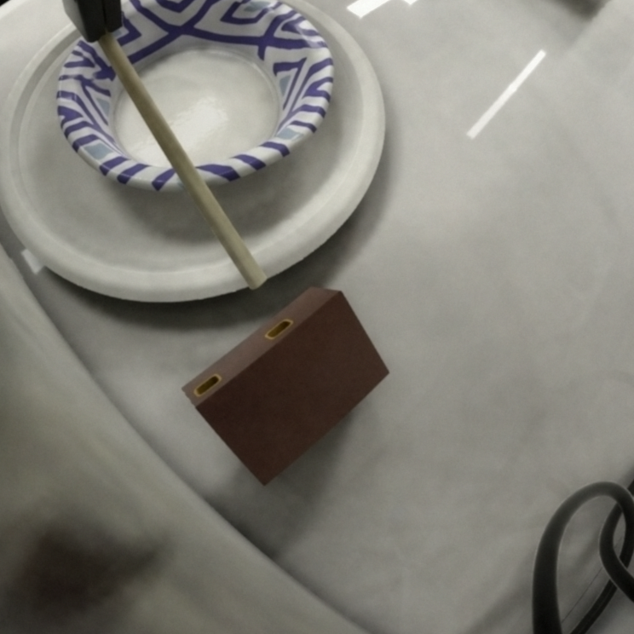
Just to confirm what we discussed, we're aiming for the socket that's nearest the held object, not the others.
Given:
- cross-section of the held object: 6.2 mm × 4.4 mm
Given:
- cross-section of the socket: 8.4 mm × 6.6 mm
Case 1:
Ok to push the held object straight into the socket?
No. Twist the held object 19.9° clockwise, as seen from its rear end. Shift the held object 2.8 mm to the left and 4.0 mm nearer to the camera. Then guide it straight in.

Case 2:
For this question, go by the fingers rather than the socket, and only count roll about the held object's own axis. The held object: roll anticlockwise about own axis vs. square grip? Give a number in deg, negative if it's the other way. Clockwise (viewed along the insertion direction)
21.3

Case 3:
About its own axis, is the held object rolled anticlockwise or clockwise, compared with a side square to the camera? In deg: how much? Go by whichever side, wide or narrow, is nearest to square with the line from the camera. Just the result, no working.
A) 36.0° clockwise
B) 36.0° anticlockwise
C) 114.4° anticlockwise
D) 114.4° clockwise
B

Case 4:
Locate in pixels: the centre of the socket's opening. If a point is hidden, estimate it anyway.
[278, 329]

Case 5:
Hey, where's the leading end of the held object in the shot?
[259, 284]

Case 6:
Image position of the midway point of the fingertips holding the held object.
[93, 20]

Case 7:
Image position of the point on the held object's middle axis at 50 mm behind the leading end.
[176, 156]

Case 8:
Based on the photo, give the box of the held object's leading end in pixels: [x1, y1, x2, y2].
[251, 278, 267, 289]

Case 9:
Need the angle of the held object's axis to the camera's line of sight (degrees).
75.0°

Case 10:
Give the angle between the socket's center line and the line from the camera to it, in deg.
68.2°

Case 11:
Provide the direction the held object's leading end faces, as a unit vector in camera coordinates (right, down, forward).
[0.52, 0.84, 0.16]

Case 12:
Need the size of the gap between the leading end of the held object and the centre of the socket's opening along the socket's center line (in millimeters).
15.7 mm

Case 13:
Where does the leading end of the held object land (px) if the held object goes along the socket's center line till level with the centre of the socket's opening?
[283, 320]

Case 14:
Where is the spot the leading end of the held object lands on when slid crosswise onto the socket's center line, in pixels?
[254, 291]

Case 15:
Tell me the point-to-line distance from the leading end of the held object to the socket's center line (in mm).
4.9 mm
